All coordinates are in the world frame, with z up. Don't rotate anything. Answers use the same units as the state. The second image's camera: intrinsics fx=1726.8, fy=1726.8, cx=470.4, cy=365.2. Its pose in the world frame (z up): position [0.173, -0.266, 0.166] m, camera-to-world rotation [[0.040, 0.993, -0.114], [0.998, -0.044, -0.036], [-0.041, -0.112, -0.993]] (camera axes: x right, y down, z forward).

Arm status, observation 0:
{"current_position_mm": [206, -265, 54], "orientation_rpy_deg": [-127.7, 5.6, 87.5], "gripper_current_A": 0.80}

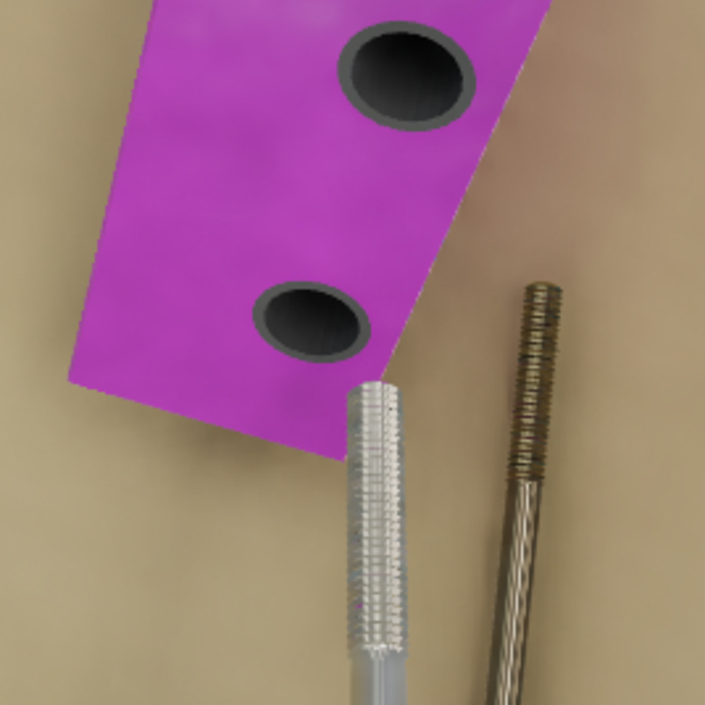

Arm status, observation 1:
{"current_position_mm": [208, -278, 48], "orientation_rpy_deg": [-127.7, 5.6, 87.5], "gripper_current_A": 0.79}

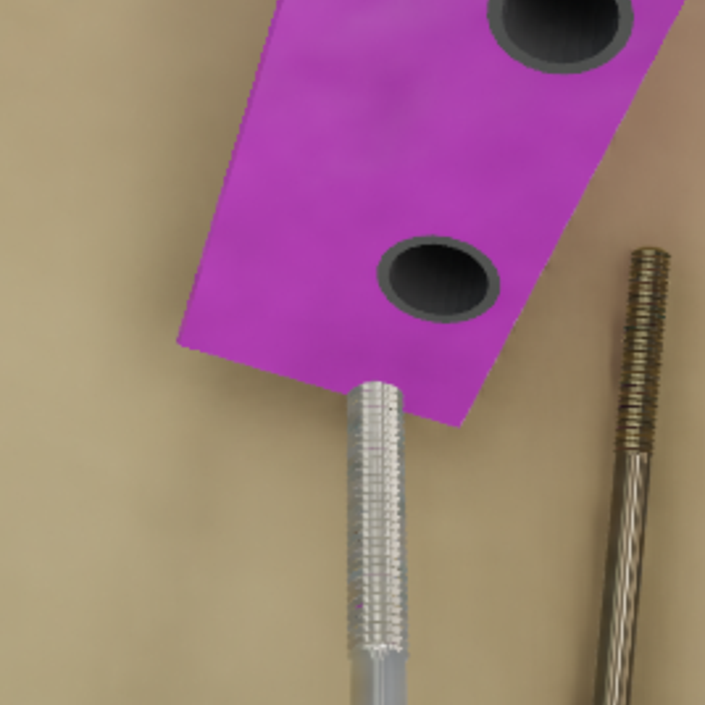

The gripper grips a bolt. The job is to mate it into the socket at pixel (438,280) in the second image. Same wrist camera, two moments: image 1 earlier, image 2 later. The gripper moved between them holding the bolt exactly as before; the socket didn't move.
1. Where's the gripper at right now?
[208, -278, 48]
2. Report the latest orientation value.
[-127.7, 5.6, 87.5]
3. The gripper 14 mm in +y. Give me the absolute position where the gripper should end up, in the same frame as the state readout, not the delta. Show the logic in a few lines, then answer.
Now at [208, -278, 48]
Move by [0, 14, 0]
x: 208 + 0 = 208
y: -278 + 14 = -264
z: 48 + 0 = 48
=> [208, -264, 48]
